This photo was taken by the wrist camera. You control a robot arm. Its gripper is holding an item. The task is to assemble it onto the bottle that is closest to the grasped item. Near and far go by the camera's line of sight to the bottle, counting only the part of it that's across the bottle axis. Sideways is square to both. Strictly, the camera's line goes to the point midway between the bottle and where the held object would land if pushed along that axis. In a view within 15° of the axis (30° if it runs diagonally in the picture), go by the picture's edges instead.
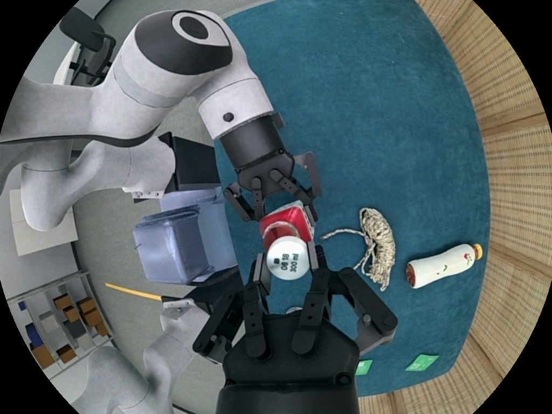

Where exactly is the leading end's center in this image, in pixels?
[289, 254]

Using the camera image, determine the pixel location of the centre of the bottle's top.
[281, 239]

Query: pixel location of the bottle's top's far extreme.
[272, 254]

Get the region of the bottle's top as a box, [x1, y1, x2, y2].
[263, 220, 300, 257]

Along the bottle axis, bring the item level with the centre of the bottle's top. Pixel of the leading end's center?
[293, 245]
